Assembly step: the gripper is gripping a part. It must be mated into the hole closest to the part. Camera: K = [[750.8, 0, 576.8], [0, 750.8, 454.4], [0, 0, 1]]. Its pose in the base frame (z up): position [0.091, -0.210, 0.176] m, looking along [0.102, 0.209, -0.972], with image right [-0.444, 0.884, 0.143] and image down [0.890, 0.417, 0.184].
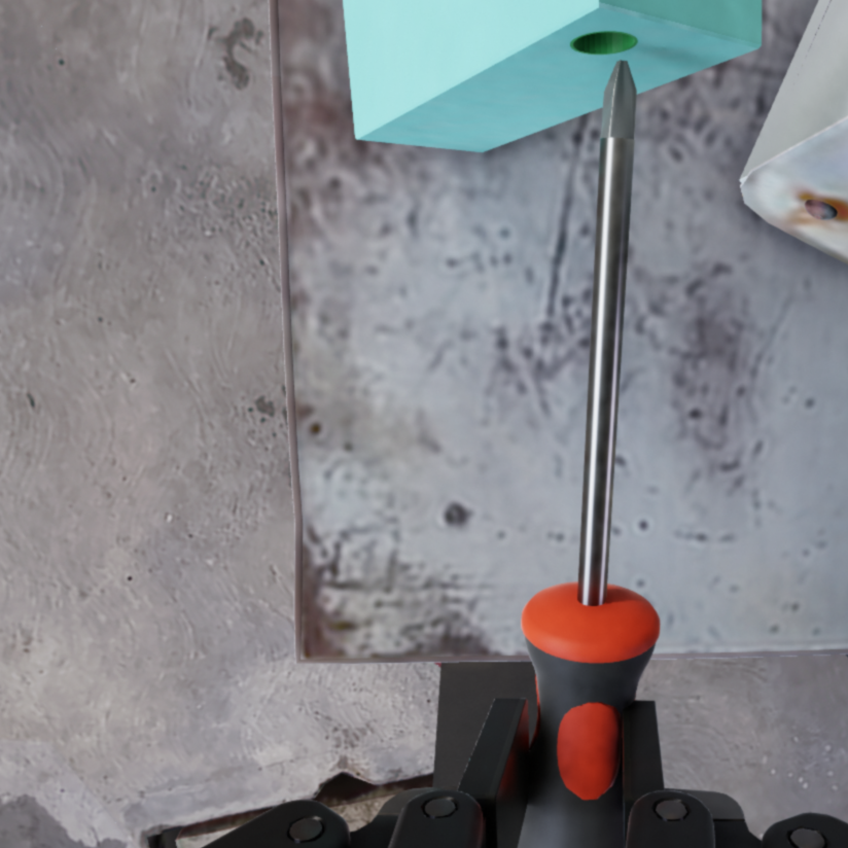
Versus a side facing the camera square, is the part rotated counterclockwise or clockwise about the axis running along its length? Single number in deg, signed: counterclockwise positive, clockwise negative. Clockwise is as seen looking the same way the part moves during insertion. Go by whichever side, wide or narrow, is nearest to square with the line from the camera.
-24
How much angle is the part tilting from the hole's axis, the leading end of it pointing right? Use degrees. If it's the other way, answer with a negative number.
5
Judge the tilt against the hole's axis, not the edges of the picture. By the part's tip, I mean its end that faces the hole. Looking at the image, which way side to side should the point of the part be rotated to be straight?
Left
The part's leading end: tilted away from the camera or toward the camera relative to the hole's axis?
Toward
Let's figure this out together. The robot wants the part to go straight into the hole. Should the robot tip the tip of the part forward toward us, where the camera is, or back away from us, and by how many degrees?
Back away from us, 4 degrees.
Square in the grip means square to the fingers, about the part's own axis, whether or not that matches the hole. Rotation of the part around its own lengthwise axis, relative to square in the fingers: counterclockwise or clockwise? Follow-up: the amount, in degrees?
Clockwise, 25°
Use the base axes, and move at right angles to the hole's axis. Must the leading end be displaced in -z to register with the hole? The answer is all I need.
Yes
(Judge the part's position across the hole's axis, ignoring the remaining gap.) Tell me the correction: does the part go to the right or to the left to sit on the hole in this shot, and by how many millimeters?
To the left, 2.9 millimeters
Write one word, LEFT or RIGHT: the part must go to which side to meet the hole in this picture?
LEFT
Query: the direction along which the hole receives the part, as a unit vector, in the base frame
[-0.88, -0.48, 0.00]
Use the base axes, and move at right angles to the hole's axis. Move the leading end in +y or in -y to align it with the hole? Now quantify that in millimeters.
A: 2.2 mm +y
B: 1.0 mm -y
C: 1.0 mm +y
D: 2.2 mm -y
D
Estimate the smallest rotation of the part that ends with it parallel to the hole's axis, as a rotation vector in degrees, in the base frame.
[3, -5, 4]
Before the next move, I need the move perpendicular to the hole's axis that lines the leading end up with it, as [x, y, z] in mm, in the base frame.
[1.2, -2.2, -2.0]
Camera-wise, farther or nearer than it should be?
Nearer
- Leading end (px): [621, 61]
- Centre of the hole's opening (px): [603, 43]
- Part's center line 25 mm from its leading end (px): [613, 221]
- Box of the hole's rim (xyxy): [573, 32, 634, 53]
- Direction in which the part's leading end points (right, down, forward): [0.05, -0.96, -0.27]
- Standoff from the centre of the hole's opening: 3.3 mm
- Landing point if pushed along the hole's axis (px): [621, 39]
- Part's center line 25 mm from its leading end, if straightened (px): [626, 220]
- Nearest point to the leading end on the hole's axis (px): [604, 64]
